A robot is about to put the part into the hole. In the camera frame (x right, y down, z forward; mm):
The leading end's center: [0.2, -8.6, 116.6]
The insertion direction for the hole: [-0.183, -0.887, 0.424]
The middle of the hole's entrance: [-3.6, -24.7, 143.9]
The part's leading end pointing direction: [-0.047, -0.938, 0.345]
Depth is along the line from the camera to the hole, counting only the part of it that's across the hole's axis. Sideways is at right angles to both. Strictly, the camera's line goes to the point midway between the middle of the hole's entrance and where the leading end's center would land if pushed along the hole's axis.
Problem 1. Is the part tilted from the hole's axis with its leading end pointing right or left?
right
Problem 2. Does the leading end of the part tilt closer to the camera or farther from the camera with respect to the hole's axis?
closer
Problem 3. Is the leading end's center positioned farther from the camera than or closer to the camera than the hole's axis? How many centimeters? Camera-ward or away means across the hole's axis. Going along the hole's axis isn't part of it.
1.77 cm closer
